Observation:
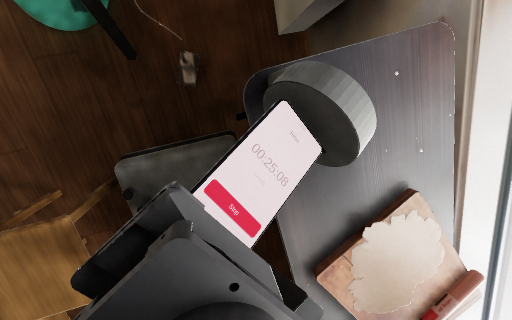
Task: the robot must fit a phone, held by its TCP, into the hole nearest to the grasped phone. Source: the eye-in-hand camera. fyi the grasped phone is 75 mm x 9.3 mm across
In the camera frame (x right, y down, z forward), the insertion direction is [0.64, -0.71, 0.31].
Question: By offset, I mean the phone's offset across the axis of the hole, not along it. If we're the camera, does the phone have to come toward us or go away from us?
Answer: away from us
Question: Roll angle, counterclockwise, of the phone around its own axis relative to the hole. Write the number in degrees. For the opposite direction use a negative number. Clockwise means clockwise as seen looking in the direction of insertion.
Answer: 0
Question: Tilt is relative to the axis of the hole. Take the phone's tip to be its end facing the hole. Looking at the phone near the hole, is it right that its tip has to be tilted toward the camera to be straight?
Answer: Yes
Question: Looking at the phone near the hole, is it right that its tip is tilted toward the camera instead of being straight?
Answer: No
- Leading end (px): (302, 124)
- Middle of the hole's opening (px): (305, 129)
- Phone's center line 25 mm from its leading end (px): (289, 139)
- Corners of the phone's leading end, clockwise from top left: (281, 100), (286, 98), (323, 146), (317, 147)
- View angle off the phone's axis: 53°
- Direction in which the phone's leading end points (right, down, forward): [0.61, -0.69, 0.38]
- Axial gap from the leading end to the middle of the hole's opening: 10 mm
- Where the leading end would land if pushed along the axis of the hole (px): (308, 118)
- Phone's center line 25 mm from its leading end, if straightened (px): (288, 140)
